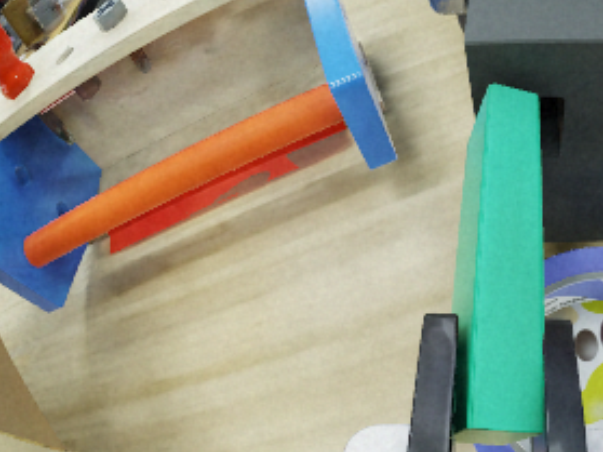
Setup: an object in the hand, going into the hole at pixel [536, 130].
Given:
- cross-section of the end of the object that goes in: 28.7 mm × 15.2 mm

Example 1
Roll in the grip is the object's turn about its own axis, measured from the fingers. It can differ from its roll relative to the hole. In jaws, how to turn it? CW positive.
-13°
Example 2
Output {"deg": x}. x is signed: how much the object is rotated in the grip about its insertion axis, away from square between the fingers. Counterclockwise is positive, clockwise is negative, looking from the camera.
{"deg": -13}
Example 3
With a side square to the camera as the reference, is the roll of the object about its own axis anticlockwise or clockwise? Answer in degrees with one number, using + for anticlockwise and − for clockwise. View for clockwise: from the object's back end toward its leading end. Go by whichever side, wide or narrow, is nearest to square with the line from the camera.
-15
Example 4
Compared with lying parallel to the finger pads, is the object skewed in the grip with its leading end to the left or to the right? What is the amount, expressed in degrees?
Right, 1°
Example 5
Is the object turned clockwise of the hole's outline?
Yes.
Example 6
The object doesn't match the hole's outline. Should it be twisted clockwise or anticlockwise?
anticlockwise
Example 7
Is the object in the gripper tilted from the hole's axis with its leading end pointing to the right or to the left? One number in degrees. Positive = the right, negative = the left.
1
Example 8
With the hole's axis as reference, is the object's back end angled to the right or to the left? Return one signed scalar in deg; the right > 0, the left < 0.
-1
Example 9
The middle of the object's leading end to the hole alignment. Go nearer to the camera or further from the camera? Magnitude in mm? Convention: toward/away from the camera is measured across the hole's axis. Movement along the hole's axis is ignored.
Further, 11.8 mm
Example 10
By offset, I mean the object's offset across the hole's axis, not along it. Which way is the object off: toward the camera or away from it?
Toward the camera, 11.8 mm.
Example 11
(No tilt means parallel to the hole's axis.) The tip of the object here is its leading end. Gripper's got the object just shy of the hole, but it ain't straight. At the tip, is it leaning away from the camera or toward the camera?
Away
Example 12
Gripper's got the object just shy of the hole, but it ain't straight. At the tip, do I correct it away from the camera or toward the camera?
Toward
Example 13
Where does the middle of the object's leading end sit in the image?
(501, 121)
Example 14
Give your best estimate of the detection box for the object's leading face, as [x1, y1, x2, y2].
[465, 81, 540, 156]
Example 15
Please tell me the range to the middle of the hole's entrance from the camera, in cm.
15.7 cm
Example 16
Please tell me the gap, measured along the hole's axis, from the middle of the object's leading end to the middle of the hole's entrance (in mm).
6.6 mm
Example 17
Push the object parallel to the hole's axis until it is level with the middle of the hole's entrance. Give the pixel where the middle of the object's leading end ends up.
(501, 106)
